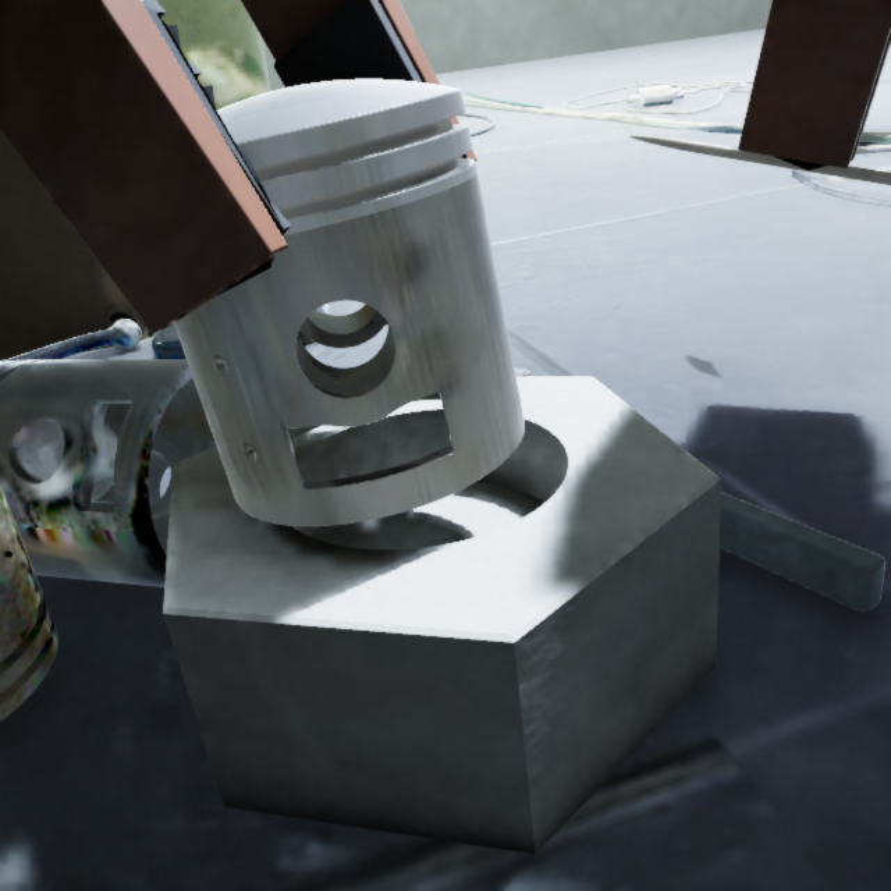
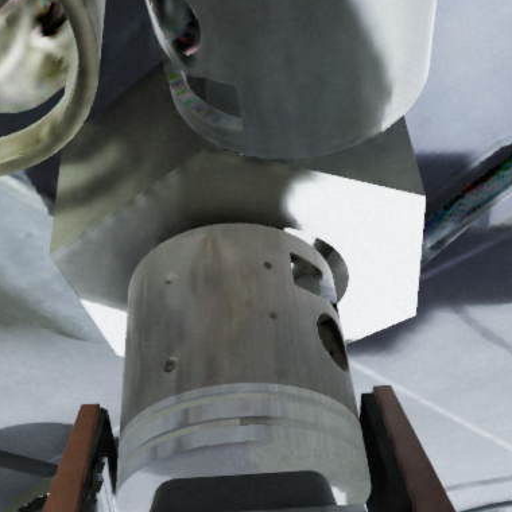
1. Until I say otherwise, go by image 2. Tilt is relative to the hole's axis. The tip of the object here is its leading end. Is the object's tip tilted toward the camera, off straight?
No.

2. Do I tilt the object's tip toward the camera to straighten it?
Yes.

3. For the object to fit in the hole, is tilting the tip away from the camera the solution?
No

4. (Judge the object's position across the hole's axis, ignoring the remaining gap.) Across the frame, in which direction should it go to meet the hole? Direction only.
right

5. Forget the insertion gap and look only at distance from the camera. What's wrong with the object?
Too close to the camera.

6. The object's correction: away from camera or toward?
Away from the camera.
